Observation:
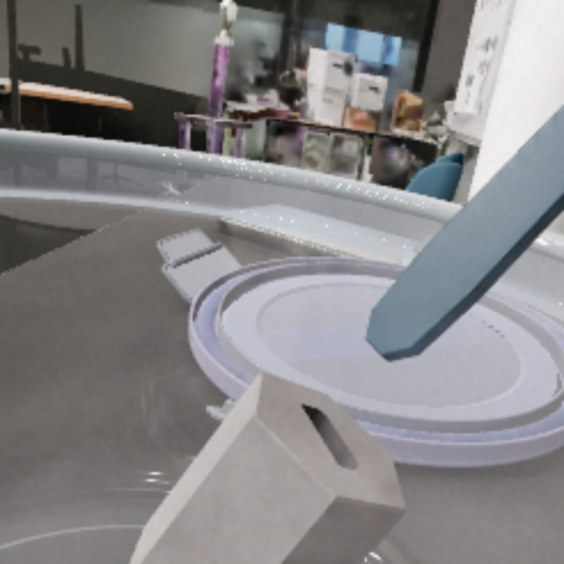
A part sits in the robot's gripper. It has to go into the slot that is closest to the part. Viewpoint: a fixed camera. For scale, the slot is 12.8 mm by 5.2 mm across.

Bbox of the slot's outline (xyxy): [301, 404, 359, 471]
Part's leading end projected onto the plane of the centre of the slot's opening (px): (312, 431)
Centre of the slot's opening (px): (330, 436)
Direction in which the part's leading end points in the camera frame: [-0.69, 0.72, 0.09]
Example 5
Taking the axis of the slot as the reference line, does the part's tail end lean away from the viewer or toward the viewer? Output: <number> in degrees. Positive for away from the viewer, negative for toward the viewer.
8
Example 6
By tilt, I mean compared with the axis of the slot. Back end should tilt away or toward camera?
toward
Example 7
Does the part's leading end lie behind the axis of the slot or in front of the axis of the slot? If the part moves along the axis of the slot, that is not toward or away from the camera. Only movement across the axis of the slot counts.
In front
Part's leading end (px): (376, 350)
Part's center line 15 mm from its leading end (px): (458, 267)
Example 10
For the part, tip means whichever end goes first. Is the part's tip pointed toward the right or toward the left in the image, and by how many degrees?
Toward the left, 6°
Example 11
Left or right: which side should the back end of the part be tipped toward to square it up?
Left
